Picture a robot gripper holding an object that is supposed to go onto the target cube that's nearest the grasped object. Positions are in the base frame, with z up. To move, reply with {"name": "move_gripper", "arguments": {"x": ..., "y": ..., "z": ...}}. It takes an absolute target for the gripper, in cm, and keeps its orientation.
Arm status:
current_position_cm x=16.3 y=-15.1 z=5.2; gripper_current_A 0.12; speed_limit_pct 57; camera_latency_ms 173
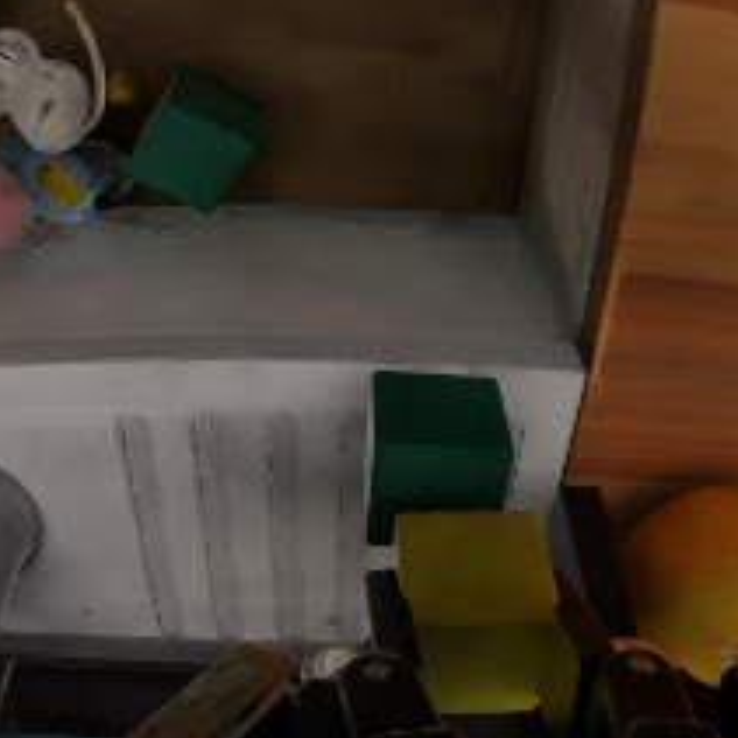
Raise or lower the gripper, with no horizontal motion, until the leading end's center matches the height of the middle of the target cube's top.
{"name": "move_gripper", "arguments": {"x": 16.3, "y": -15.1, "z": 4.1}}
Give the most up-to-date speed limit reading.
57%
